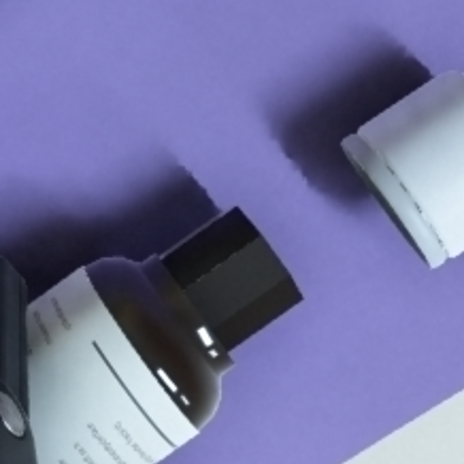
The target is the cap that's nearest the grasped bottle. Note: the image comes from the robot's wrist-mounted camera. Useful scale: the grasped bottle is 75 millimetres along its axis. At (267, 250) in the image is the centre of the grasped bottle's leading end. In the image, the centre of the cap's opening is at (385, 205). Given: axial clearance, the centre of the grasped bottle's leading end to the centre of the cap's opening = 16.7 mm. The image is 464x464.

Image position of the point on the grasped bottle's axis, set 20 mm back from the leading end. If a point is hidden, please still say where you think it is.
(150, 333)
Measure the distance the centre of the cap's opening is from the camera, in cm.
13.8 cm
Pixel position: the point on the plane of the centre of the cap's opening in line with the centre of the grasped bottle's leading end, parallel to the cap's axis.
(370, 182)
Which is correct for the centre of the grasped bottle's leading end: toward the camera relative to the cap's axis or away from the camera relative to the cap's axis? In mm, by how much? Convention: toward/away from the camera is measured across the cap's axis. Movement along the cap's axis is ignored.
Can't tell exactly from this view: probably between 8.0 mm toward and 14.0 mm away. A closer look or another angle would help.
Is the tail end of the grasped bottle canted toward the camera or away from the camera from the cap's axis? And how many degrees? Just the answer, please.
9 deg toward
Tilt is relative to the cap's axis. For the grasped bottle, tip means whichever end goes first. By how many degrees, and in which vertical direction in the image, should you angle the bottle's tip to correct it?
2° down
